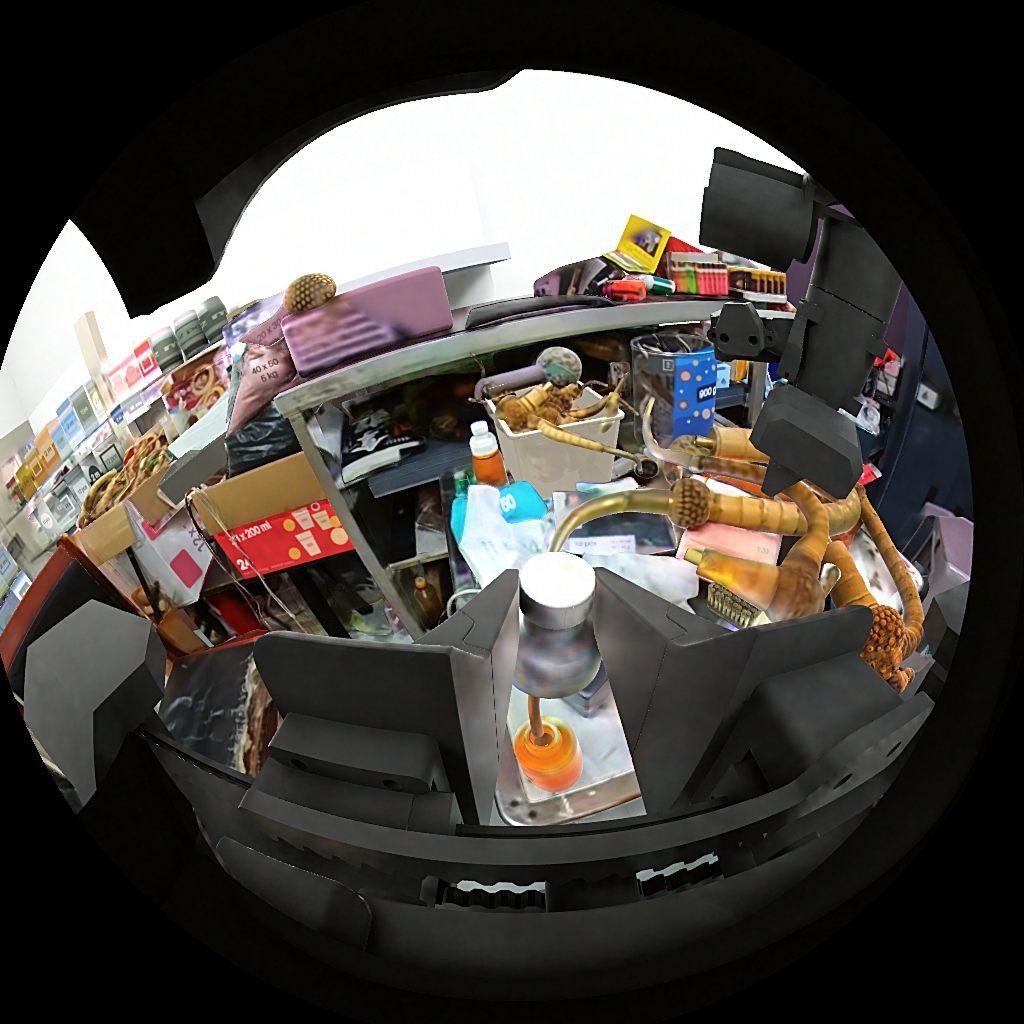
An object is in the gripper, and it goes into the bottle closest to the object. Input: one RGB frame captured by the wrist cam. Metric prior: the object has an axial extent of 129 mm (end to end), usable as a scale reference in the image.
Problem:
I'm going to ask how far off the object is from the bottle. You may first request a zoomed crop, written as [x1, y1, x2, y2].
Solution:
[490, 700, 590, 800]
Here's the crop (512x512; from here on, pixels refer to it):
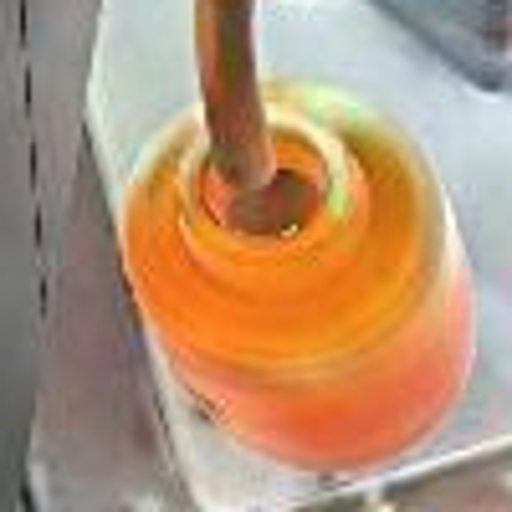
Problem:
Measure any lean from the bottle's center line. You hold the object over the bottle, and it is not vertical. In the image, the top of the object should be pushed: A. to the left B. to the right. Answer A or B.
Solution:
A
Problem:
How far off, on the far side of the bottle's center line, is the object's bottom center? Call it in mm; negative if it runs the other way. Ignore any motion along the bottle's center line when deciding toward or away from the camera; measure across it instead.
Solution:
-2.5
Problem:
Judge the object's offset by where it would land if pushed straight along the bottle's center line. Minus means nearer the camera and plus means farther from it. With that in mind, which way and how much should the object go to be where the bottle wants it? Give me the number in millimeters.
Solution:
+2.5 mm
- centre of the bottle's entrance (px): [263, 179]
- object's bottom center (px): [243, 168]
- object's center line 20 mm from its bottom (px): [250, 103]
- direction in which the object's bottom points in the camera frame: [0.02, 0.81, 0.58]
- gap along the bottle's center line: 14.5 mm
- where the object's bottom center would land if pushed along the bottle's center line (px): [258, 202]
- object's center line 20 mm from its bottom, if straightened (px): [219, 112]
